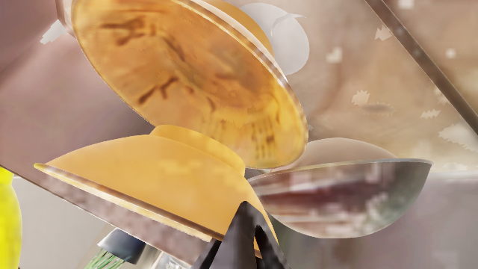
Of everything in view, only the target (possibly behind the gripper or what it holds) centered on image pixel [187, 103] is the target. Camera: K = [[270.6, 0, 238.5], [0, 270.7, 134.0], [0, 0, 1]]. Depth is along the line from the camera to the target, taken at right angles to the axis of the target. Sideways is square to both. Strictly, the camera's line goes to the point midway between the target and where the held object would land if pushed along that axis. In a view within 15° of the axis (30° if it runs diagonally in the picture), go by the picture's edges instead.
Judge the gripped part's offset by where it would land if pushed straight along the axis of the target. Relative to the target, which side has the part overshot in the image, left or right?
Right

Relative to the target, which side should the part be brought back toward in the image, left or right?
Left

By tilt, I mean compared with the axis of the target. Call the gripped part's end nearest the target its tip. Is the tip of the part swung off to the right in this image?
No.
